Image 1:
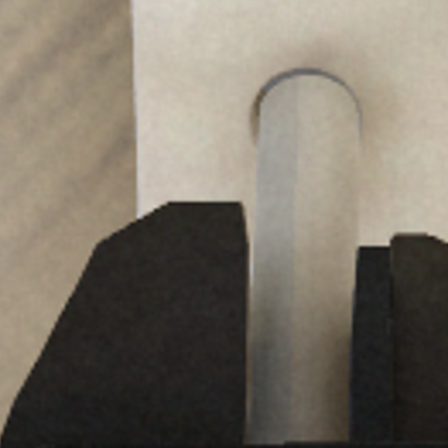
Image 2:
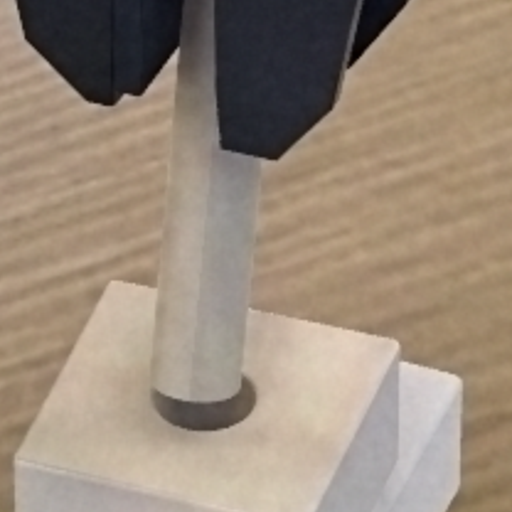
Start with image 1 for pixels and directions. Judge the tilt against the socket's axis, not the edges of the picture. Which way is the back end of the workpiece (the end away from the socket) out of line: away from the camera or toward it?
Away from the camera
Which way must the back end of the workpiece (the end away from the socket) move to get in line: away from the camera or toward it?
Toward it
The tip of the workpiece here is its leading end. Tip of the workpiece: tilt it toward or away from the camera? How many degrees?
Away, 15°
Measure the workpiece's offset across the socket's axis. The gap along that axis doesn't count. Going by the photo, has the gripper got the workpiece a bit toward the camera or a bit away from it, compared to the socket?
A bit toward the camera, 2 mm.
